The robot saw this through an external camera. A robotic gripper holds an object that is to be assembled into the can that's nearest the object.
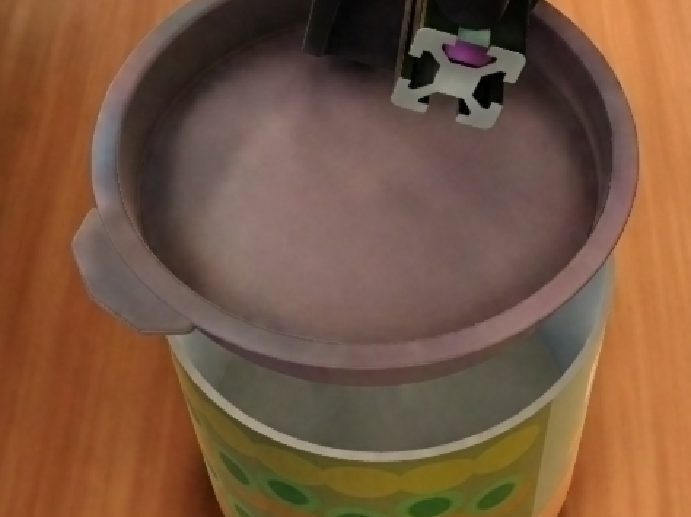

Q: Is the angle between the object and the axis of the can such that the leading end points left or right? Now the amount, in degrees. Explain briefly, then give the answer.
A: Leading end at [368, 184]
10 mm back along its center line: [367, 134]
If it were straight, that would be at [365, 134]
The difference has a component of 2.4 px right
At about 8.19 px/mm, that's 2.4 / 8.19 = 0.3 mm
Its upper end leans asin(0.3 / 10) = 2° that way, so its leading end points left
Answer: 2° left
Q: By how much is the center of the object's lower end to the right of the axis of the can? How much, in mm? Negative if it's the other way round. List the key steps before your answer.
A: Leading end at [368, 184], can at [384, 250]
Gap along the axis ≈ 13.9 mm
Pushed straight in, it lands at [371, 246]
Its miss has a component of 12.7 px left
Scale that way ≈ 7.29 px/mm
Offset = 12.7 / 7.29 = 1.7 mm
Answer: -1.7
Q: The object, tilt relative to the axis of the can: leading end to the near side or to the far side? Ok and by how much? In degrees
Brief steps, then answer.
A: If it were straight, the object would be seen about 38° from end-on
It's seen about 38° from end-on
Its upper end leans 38 - 38 = 0°
Answer: 0°
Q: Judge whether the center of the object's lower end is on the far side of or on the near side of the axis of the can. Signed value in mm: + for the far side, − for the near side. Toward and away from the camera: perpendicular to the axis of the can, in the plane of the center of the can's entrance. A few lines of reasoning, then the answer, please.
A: Leading end at [368, 184], can at [384, 250]
Gap along the axis ≈ 13.9 mm
Pushed straight in, it lands at [371, 246]
Its miss has a component of 4.8 px to the far side
Scale that way ≈ 5.97 px/mm
Offset = 4.8 / 5.97 = 0.8 mm
Answer: 0.8
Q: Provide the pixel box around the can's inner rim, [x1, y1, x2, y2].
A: [162, 85, 604, 453]
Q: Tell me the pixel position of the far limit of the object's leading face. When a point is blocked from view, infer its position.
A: [360, 20]
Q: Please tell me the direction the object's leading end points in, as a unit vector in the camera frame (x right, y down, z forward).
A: [-0.03, 0.60, 0.80]
